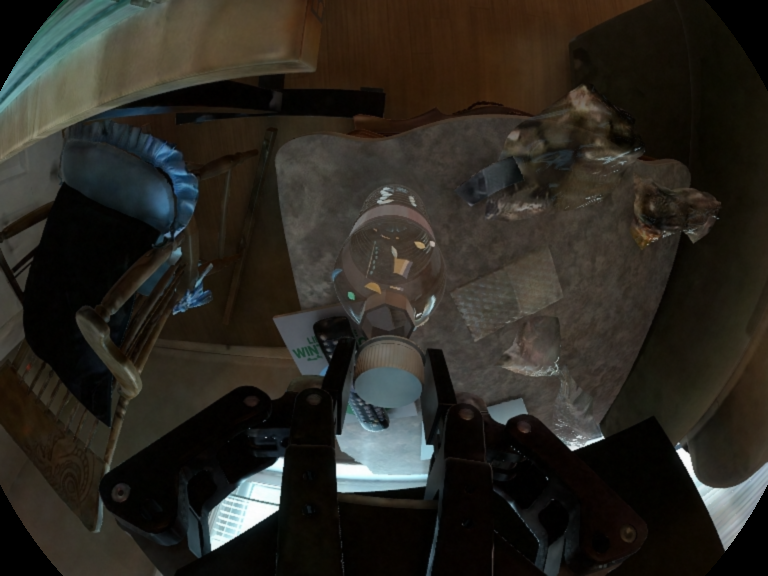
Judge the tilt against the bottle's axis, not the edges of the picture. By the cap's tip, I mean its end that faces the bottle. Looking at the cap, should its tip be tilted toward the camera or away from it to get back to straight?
away
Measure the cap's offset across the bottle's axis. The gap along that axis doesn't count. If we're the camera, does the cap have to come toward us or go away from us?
toward us
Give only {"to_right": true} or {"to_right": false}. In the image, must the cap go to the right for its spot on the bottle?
{"to_right": false}
